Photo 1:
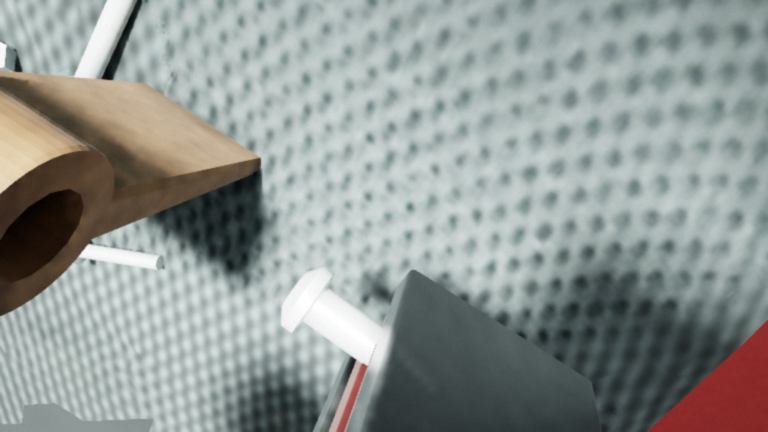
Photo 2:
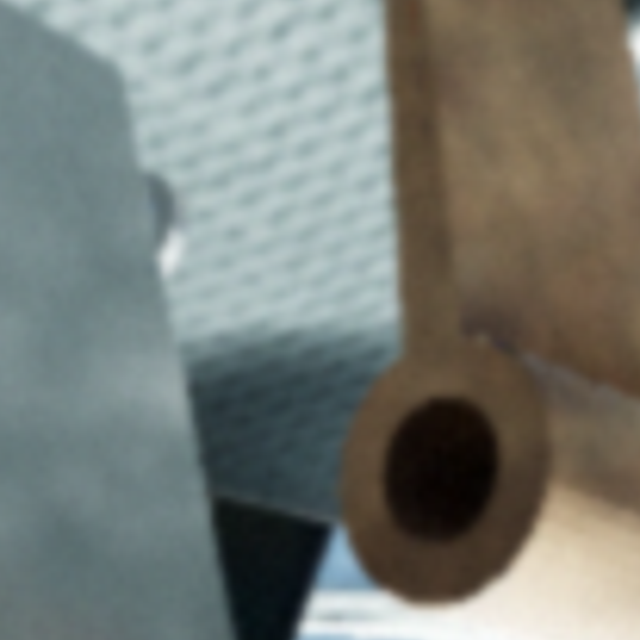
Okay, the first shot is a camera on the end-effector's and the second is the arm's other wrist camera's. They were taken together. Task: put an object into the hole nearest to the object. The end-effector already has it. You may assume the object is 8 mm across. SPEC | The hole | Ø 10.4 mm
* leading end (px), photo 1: [294, 289]
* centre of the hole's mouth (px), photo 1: [40, 236]
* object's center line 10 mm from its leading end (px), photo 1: [368, 342]
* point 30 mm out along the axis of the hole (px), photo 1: [309, 412]
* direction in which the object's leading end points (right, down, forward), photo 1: [-0.82, -0.58, 0.02]
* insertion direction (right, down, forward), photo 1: [-0.84, -0.54, 0.03]
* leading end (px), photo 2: [160, 239]
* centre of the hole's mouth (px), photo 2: [439, 468]
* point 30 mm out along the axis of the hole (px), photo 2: [105, 344]
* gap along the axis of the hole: 21.8 mm
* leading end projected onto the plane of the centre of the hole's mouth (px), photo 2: [385, 330]
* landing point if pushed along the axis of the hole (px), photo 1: [130, 183]
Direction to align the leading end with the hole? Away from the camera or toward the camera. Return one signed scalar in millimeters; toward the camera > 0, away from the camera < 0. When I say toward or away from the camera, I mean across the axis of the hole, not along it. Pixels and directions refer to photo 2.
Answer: 9.3
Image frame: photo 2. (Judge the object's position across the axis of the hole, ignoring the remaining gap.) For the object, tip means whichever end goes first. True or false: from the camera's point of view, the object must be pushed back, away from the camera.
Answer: False
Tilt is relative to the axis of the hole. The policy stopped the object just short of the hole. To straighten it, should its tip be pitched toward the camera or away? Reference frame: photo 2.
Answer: Its tip should be pitched toward the camera.
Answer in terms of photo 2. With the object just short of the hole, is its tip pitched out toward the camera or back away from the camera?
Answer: Back away from the camera
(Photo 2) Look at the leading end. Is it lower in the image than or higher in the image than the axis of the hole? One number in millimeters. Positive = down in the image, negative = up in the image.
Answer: -7.7
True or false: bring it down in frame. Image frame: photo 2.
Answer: True
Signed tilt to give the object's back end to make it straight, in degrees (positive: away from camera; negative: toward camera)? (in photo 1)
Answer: -2°
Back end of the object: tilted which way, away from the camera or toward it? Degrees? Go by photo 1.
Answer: Away from the camera, 2°
